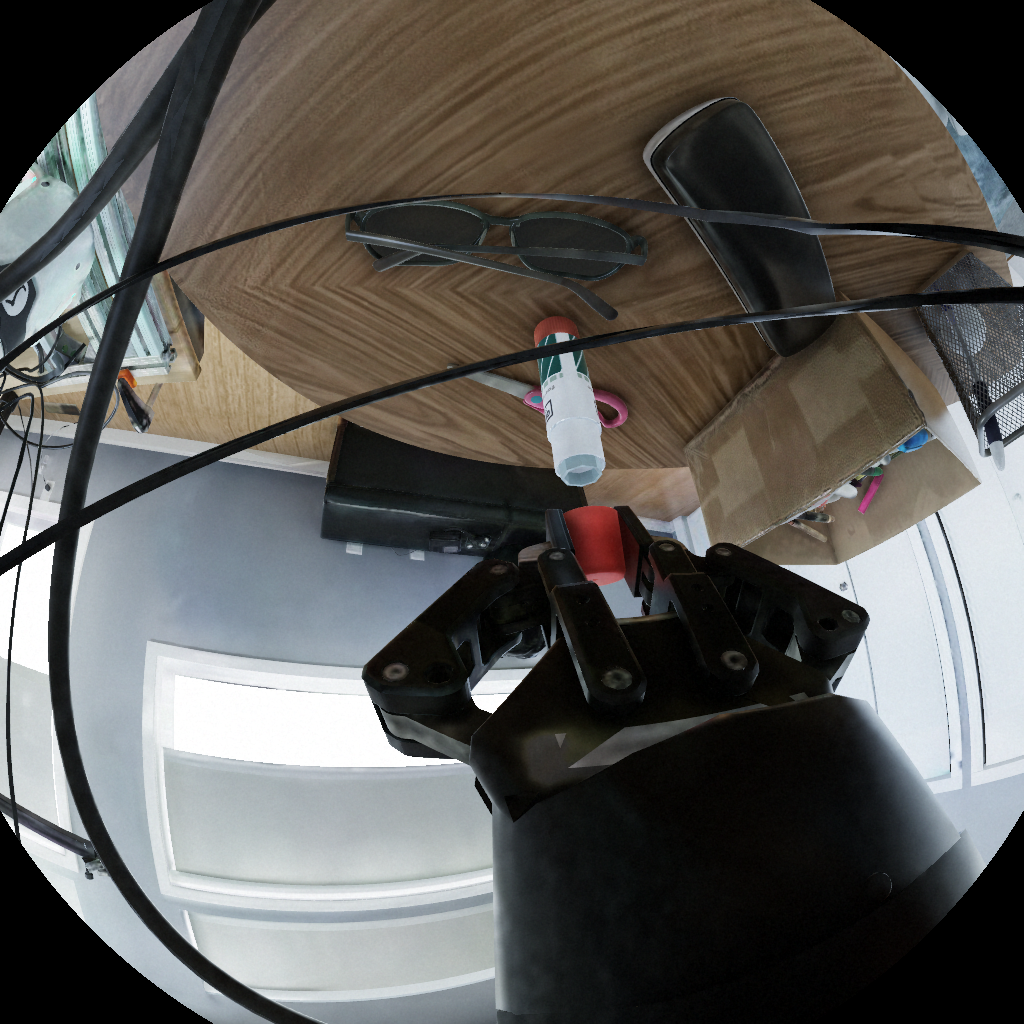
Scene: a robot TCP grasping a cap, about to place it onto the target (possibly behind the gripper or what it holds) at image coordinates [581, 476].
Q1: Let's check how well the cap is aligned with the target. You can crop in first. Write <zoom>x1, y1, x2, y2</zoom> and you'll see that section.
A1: <zoom>510, 450, 680, 620</zoom>
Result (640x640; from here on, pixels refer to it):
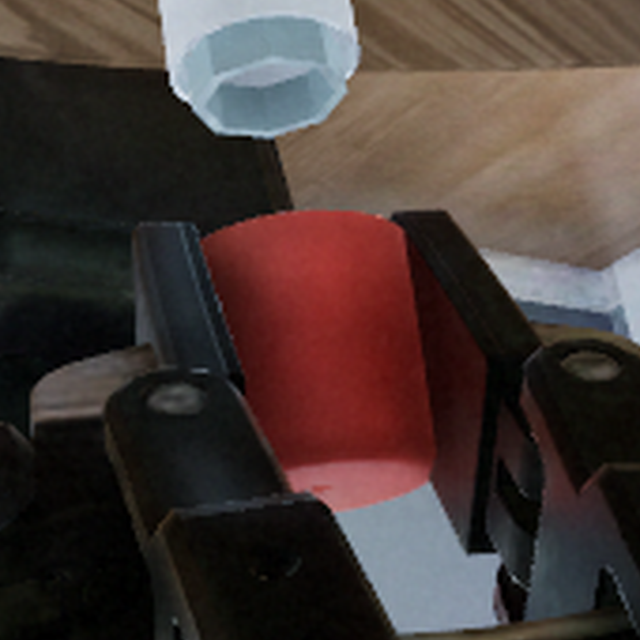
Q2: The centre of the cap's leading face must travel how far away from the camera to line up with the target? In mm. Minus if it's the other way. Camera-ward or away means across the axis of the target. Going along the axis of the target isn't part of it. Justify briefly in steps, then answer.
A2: Leading end at (292, 259), target at (269, 99)
Gap along the axis ≈ 22.9 mm
Pushed straight on, it lands at (265, 83)
Its miss has a component of 16.5 px towards the camera
Scale that way ≈ 4.26 px/mm
Offset = 16.5 / 4.26 = 3.9 mm
Answer: 3.9
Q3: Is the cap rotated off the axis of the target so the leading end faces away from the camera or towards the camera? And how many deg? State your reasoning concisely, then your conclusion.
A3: If it were straight, the cap would be seen about 66° from end-on
It's seen about 68° from end-on
Its rear end leans 68 - 66 = 2° away from the camera, so its leading end points towards the camera
Answer: Towards, 2°
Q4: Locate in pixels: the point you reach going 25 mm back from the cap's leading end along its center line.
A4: (320, 476)
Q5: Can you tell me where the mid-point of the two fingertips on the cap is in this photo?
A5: (289, 299)
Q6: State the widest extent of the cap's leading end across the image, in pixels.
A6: 236 px
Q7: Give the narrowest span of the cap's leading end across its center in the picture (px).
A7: 90 px
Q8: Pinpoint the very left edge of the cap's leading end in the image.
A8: (175, 275)
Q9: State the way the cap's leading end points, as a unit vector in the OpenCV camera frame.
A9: [-0.05, -0.91, 0.41]
